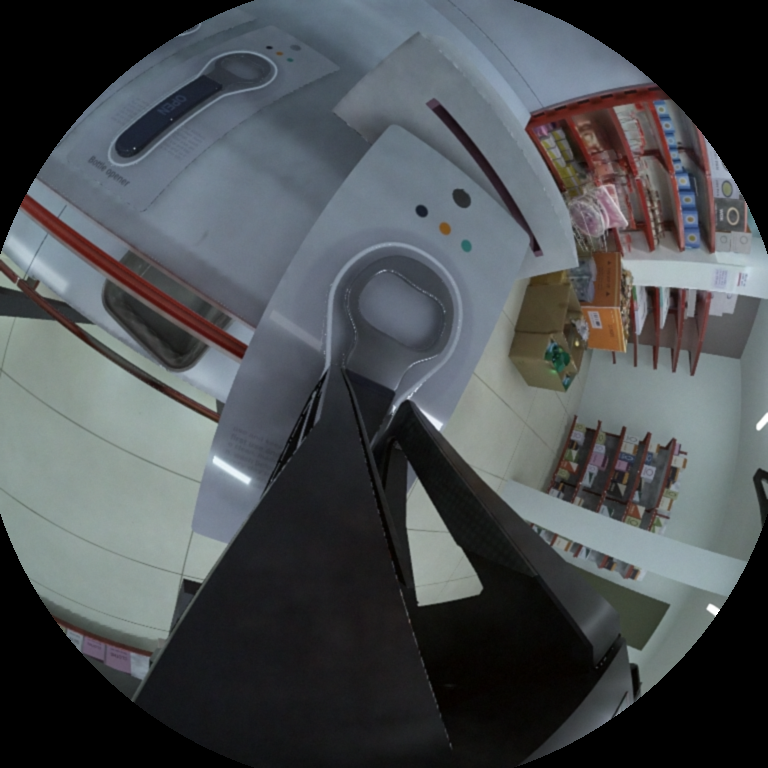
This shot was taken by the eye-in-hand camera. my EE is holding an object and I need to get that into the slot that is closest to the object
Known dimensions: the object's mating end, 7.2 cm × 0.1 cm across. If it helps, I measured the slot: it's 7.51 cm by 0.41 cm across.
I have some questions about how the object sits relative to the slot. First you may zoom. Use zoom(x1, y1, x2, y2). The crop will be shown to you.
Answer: zoom(240, 40, 710, 510)
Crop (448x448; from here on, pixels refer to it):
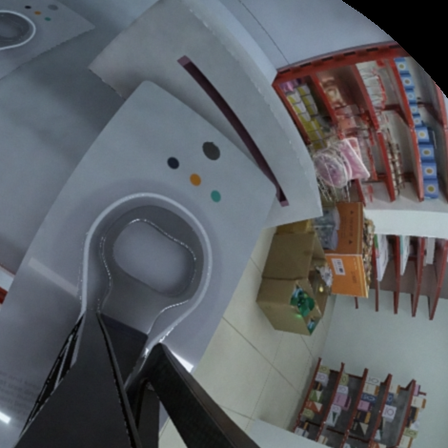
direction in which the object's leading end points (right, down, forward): [0.45, -0.89, -0.05]

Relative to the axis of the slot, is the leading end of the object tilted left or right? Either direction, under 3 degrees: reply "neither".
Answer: right

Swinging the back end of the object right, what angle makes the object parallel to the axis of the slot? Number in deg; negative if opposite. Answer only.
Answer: 9
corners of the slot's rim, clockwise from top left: (182, 66), (191, 60), (287, 200), (279, 202)
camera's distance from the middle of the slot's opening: 12.1 cm

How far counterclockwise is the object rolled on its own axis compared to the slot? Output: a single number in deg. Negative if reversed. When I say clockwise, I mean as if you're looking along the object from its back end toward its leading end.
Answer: 11

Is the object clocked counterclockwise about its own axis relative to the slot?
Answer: yes
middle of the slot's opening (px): (245, 136)

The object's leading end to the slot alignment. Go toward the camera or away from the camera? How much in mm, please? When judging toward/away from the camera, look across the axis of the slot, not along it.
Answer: 0 mm
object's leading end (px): (220, 133)
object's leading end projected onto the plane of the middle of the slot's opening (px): (222, 128)
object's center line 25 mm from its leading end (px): (197, 176)
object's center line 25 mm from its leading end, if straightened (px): (211, 162)

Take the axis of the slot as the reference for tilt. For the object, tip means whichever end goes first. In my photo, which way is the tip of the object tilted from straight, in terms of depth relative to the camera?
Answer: Toward the camera

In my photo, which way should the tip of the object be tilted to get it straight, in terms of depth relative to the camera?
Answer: Away from the camera
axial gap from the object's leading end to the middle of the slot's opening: 5 mm
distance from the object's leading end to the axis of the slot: 10 mm
